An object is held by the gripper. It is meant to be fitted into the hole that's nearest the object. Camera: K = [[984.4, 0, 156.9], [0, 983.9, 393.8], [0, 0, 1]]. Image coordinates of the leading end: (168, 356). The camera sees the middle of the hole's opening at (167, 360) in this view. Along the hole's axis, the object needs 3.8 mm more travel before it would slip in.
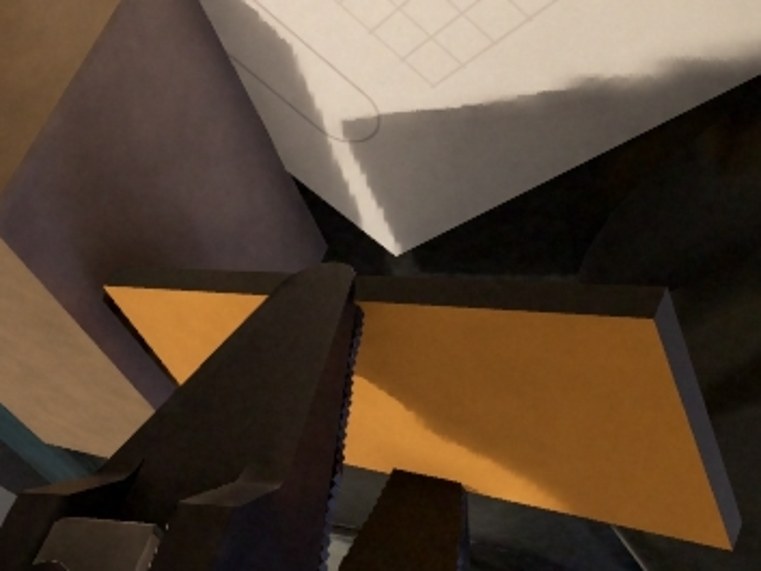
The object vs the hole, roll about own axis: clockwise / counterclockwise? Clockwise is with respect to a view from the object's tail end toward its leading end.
clockwise
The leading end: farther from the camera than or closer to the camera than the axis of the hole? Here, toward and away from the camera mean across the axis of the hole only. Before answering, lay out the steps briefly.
Leading end at (168, 356), hole at (167, 360)
Gap along the axis ≈ 3.8 mm
Pushed straight in, it lands at (144, 353)
Its miss has a component of 23.9 px closer to the camera
Scale that way ≈ 4.71 px/mm
Offset = 23.9 / 4.71 = 5.1 mm
=> closer
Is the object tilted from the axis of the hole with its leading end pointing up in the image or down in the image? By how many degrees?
0°
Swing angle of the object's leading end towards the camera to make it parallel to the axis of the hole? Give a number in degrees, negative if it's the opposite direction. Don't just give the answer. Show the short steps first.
If it were straight, the object would be seen about 53° from end-on
It's seen about 45° from end-on
Its tail end leans 53 - 45 = 8° closer to the camera, so its leading end points farther from the camera
=> +8
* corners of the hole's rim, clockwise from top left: (115, 275), (222, 410), (212, 431), (102, 300)
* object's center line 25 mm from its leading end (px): (332, 381)
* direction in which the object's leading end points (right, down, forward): [-0.69, -0.13, 0.71]
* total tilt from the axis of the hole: 8°
